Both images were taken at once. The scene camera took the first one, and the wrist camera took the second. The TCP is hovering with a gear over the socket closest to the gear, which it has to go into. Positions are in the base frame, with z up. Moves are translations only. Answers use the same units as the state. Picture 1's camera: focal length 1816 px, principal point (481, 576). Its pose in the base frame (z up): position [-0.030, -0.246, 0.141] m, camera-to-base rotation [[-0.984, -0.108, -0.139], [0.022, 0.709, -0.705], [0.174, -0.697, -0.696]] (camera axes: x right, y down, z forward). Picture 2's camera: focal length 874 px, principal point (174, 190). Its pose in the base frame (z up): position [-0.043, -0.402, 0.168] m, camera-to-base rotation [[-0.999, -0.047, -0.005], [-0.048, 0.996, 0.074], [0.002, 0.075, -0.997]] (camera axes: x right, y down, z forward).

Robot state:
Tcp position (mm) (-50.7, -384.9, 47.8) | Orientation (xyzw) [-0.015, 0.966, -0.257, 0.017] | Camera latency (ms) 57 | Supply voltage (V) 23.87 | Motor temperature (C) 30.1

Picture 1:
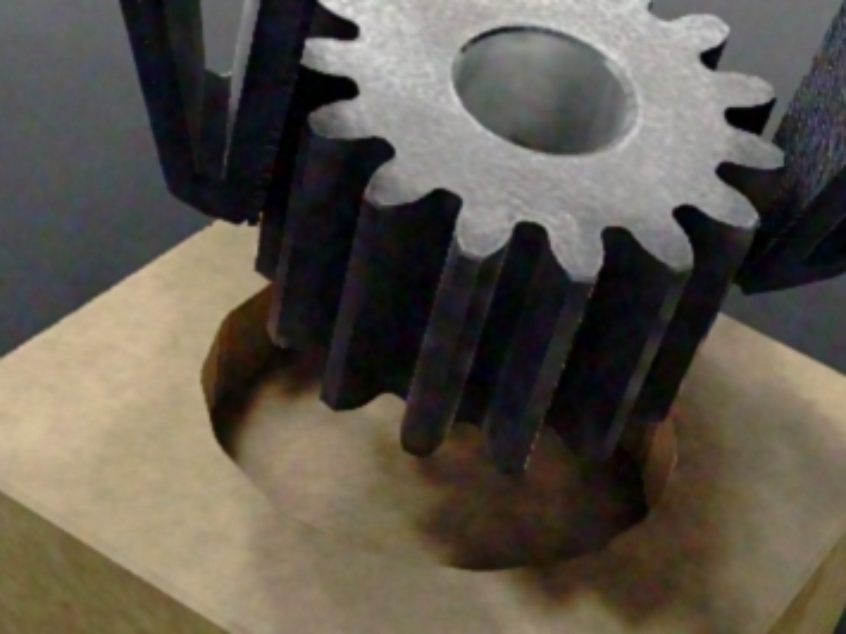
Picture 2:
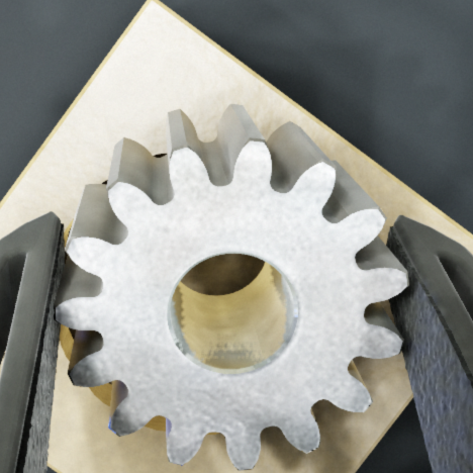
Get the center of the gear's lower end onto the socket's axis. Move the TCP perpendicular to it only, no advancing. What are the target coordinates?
(-48.2, -376.6, 47.8)

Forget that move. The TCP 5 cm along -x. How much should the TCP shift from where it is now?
(-50.0, 0.0, 0.0)
